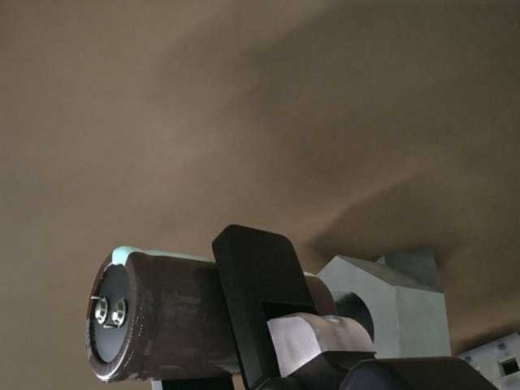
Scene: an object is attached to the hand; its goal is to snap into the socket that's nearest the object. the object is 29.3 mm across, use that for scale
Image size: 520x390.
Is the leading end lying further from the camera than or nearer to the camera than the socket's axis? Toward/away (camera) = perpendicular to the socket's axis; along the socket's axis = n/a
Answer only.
Nearer
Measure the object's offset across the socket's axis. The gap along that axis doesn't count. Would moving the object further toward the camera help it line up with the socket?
No
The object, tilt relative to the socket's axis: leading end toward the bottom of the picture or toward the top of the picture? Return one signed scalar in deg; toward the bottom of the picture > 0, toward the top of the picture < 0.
-1.0
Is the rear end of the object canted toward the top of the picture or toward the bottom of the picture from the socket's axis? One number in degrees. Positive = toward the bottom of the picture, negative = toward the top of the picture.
1.0
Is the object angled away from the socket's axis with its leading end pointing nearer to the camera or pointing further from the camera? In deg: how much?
Further, 0.8 deg
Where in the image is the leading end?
(302, 320)
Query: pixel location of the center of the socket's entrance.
(339, 331)
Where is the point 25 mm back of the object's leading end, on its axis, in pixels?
(236, 317)
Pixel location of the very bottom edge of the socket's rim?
(339, 376)
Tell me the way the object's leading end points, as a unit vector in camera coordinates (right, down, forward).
[0.76, 0.21, 0.61]
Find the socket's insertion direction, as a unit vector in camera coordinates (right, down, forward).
[0.77, 0.22, 0.59]
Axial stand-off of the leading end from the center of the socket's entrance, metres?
0.032 m
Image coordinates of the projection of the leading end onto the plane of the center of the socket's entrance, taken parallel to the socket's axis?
(369, 325)
